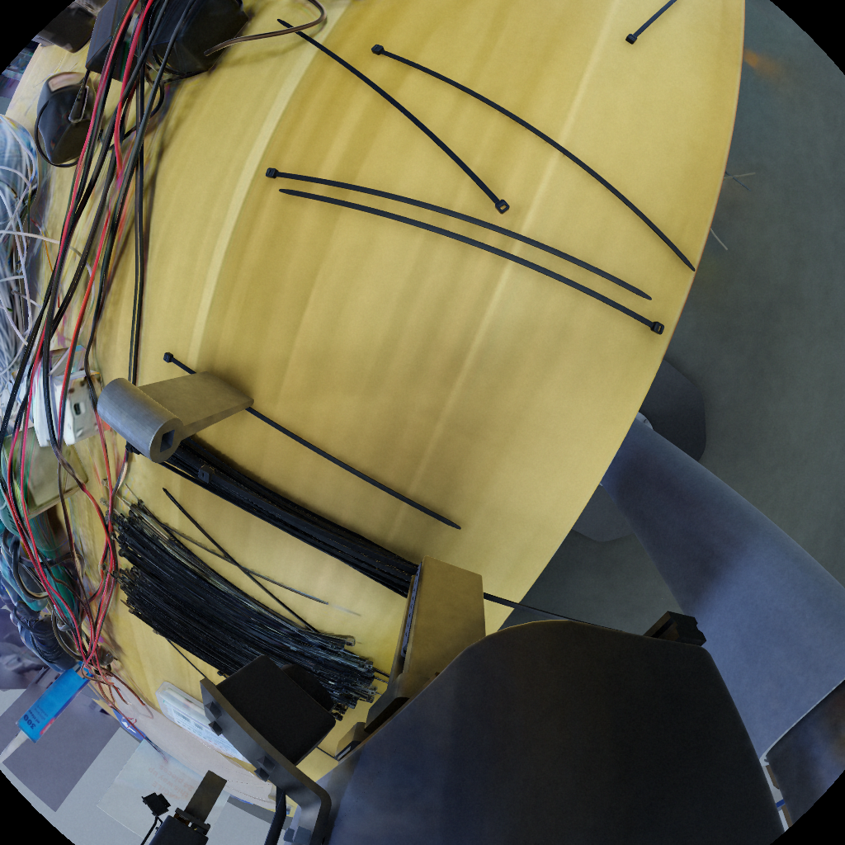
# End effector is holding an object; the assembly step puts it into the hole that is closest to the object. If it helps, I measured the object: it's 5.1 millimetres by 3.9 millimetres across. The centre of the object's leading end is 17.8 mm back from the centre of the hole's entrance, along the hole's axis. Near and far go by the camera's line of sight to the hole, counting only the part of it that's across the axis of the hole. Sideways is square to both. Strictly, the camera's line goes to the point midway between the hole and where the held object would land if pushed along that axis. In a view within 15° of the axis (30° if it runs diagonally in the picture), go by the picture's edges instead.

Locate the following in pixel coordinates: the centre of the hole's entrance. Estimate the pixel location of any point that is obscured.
(167, 440)
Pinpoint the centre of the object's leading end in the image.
(201, 470)
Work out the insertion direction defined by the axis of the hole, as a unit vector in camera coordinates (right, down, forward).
[-0.88, -0.47, -0.01]
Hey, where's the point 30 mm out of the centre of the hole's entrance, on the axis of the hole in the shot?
(222, 480)
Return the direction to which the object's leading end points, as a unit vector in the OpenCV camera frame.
[-0.92, -0.40, -0.03]
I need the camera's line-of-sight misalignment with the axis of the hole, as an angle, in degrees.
58°
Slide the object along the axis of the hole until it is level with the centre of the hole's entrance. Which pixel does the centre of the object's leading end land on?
(170, 448)
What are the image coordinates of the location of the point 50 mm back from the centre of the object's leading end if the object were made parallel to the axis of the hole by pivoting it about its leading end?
(306, 537)
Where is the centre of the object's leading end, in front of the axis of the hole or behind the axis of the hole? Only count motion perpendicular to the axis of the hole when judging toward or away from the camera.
Behind
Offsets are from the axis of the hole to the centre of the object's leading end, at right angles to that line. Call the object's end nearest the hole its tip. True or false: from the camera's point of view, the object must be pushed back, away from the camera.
False
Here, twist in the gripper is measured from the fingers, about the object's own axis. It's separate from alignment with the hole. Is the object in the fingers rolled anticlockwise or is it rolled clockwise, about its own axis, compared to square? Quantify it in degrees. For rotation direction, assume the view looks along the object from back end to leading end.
Can't tell exactly from this view: somewhere between 20° clockwise and 17° anticlockwise. A closer look or another angle would help.
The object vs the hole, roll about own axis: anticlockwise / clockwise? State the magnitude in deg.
Unclear from this view: probably between 27° clockwise and 9° anticlockwise. I'd look again from closer, or from another side.
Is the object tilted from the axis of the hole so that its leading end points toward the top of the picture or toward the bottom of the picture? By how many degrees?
Down, 5°
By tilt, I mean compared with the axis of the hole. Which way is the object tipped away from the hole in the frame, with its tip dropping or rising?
dropping
